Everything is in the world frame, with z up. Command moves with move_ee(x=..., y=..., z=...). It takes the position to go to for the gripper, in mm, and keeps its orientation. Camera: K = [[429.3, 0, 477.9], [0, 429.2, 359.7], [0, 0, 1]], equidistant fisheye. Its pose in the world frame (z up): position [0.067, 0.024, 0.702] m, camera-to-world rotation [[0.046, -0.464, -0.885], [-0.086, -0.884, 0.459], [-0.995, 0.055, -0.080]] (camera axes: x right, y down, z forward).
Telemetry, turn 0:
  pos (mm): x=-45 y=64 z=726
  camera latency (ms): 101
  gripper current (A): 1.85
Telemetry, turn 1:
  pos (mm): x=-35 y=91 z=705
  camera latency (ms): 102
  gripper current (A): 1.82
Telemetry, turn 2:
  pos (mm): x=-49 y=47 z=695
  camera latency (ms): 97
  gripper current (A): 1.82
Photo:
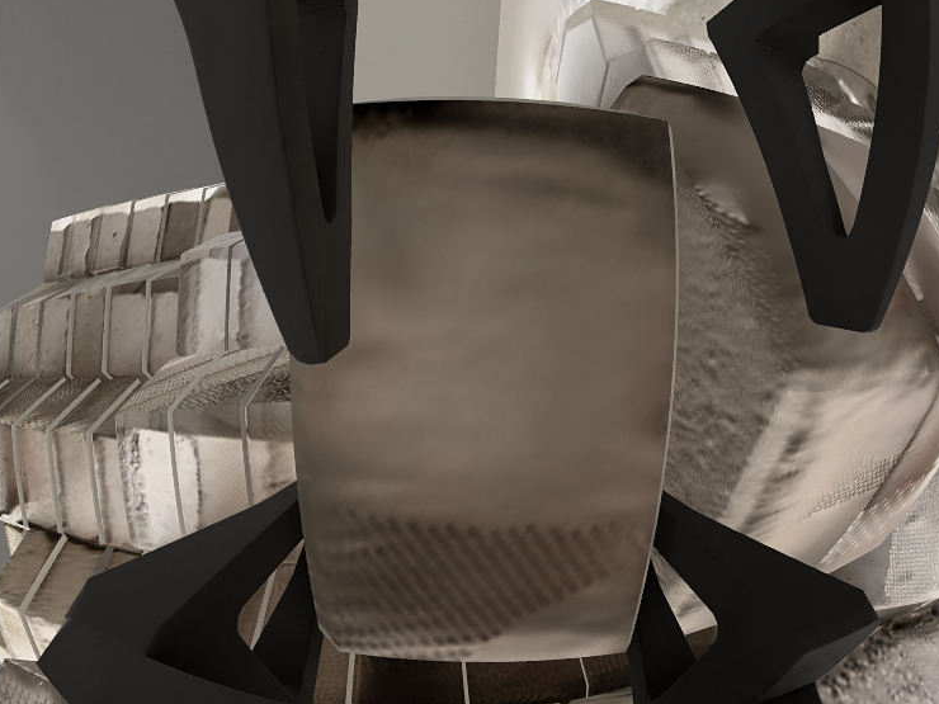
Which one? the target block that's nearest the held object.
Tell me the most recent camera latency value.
97 ms

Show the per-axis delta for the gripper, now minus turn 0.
x=-4 y=-17 z=-31
